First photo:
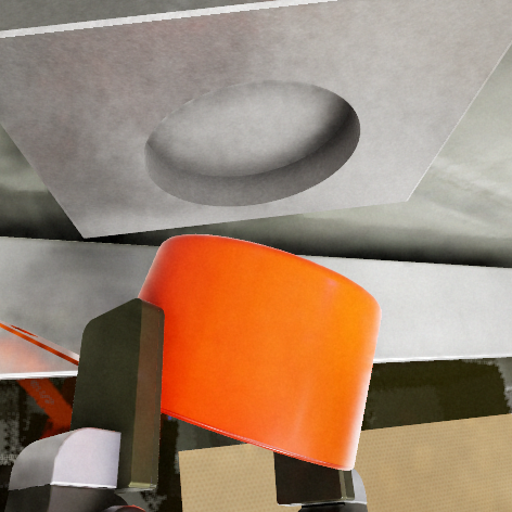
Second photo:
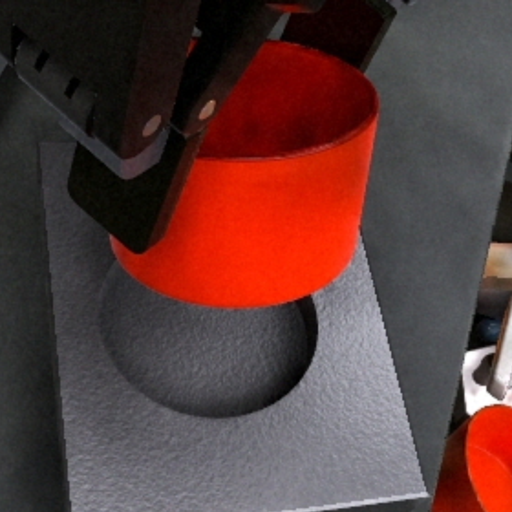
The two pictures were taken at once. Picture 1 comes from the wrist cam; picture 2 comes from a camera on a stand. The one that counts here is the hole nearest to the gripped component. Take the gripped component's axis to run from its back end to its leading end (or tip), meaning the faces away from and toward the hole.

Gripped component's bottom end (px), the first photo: (268, 278)
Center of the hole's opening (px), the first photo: (251, 155)
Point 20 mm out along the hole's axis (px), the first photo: (260, 215)
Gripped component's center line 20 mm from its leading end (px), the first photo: (246, 349)
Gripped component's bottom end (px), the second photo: (235, 239)
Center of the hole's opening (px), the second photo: (211, 315)
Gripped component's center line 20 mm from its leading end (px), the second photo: (234, 168)
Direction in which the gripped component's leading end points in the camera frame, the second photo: [-0.07, 0.75, 0.66]
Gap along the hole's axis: 39.0 mm
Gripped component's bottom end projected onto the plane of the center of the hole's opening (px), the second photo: (212, 314)
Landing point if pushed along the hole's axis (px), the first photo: (249, 155)

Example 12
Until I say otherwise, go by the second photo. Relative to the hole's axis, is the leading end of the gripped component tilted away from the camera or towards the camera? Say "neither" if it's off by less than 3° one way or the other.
Towards

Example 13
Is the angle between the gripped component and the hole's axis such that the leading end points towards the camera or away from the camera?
Towards

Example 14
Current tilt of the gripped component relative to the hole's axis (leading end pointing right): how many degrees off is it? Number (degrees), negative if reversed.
14.7

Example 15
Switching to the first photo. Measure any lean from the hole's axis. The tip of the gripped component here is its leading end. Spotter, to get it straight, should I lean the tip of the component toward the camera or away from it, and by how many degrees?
Away from the camera, 3.4°
